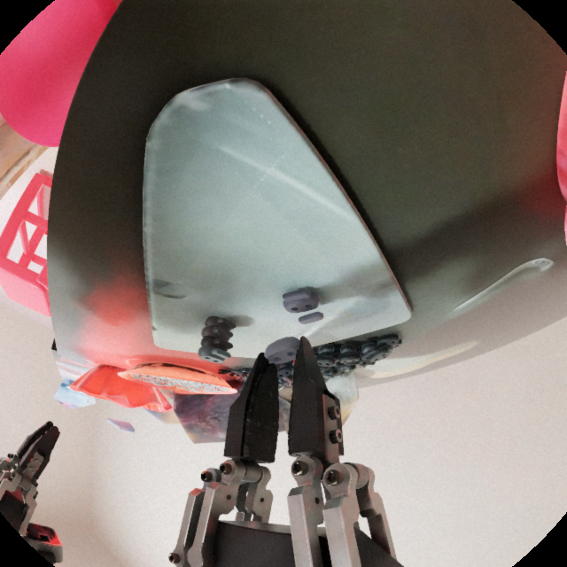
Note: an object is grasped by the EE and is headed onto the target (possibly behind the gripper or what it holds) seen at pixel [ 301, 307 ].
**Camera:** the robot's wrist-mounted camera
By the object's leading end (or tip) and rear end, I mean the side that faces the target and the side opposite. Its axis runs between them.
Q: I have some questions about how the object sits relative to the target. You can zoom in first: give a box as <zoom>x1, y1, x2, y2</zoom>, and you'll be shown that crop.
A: <zoom>230, 260, 340, 370</zoom>
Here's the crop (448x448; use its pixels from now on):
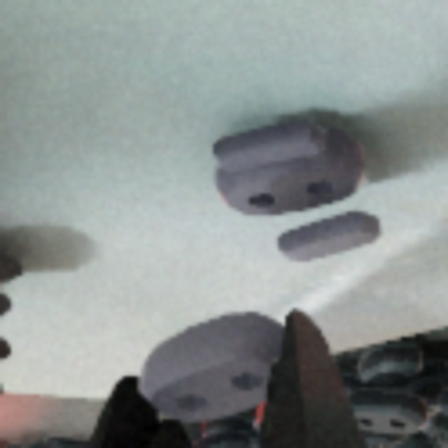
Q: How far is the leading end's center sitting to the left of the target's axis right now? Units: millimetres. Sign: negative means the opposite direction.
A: +10.6
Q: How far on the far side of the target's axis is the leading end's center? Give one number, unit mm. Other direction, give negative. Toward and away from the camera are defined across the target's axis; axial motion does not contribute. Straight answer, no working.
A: -1.5
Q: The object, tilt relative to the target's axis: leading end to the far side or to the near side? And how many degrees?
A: 14.2 degrees to the far side
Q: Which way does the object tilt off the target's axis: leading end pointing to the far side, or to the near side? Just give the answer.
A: far side
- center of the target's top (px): (290, 194)
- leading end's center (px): (218, 346)
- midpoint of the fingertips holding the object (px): (217, 346)
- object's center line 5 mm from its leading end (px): (218, 378)
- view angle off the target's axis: 63.4 degrees
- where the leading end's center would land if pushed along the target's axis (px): (216, 192)
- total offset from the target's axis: 10.7 mm
